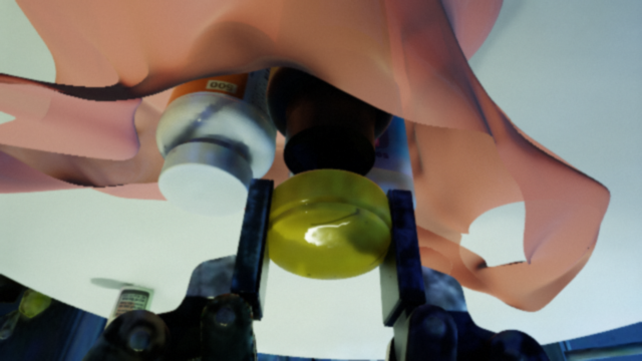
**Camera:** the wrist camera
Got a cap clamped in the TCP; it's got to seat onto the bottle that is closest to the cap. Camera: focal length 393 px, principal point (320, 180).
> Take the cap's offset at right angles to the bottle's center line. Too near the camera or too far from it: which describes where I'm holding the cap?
Too far from it.
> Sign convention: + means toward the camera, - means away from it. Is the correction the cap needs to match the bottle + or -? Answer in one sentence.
The correction is +.
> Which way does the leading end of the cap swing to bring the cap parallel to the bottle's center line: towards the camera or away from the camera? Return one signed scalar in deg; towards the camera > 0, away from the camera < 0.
+5
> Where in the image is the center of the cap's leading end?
(328, 211)
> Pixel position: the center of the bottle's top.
(329, 158)
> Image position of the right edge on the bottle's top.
(375, 159)
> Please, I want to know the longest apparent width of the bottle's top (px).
92
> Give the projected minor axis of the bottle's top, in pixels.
61
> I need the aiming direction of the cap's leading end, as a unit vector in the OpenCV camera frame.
[0.02, -0.73, 0.68]
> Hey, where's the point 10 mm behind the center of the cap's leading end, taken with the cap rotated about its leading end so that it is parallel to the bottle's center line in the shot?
(327, 238)
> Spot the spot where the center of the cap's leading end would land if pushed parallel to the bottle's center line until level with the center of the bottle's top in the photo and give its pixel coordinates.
(329, 171)
